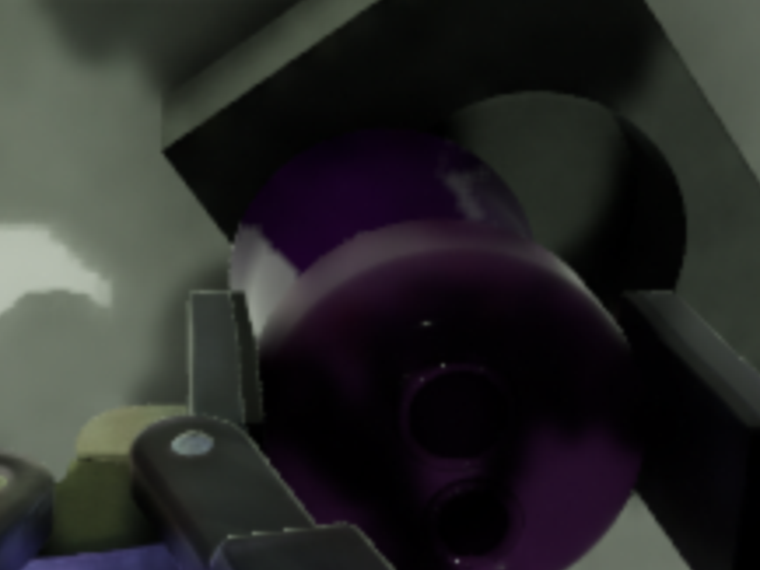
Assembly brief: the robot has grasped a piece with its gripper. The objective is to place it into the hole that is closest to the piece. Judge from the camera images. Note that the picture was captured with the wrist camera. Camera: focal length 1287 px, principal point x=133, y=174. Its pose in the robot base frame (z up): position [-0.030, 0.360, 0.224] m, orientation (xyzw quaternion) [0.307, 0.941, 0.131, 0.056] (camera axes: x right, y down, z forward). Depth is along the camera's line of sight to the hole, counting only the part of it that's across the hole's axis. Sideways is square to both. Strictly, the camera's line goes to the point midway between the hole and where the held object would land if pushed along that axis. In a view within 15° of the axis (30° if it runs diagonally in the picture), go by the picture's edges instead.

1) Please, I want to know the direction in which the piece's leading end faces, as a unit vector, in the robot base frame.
[0.00, 0.00, -1.00]

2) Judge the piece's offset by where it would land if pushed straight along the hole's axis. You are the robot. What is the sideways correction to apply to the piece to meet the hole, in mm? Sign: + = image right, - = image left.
+20.6 mm

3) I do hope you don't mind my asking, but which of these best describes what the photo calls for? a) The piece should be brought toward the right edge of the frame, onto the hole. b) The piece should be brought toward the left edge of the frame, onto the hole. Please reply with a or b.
a

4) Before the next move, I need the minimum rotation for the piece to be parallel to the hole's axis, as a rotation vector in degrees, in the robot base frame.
[0, 0, 0]

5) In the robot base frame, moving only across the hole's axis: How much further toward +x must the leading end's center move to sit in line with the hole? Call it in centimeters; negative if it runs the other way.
-2.00

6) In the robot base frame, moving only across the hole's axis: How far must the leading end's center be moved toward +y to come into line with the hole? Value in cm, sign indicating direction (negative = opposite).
1.03

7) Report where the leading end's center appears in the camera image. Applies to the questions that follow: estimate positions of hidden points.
x=379, y=271

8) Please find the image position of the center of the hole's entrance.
x=523, y=247

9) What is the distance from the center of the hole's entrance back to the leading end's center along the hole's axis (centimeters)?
0.15

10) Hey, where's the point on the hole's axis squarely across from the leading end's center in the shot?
x=526, y=251

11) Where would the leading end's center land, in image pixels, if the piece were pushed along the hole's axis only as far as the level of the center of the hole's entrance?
x=378, y=268

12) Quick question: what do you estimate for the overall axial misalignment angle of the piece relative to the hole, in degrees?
0.2
